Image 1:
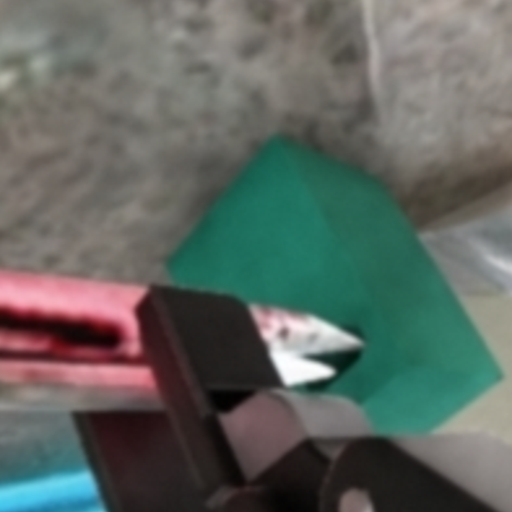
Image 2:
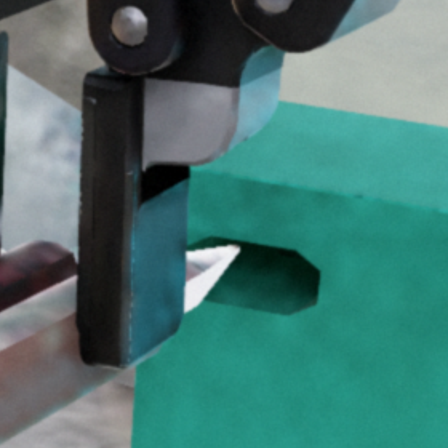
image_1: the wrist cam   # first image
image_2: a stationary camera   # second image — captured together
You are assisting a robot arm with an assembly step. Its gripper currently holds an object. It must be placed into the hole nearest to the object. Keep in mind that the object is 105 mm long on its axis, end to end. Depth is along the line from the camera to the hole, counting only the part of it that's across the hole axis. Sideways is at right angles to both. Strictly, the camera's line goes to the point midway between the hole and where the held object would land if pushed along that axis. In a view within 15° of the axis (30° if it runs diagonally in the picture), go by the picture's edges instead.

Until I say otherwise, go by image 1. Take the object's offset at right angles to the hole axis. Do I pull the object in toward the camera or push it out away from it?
Push it out away from the camera, 7.9 mm.
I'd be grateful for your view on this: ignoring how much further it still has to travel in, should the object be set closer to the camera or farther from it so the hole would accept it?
farther
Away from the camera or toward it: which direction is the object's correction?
Away from the camera.
